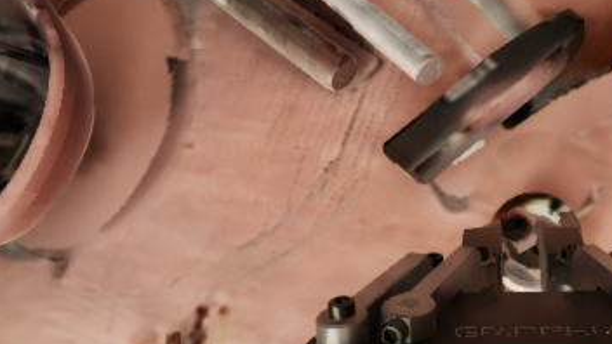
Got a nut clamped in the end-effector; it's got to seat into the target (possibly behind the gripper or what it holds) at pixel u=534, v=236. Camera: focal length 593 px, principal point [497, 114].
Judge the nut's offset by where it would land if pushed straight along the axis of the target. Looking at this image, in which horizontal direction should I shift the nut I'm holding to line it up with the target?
To the right.
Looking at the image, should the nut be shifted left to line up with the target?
No
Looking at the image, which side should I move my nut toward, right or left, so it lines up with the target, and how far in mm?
Right, 6.4 mm
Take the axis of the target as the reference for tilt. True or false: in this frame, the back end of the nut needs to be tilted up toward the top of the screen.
False
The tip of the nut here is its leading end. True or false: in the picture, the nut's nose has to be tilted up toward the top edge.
True
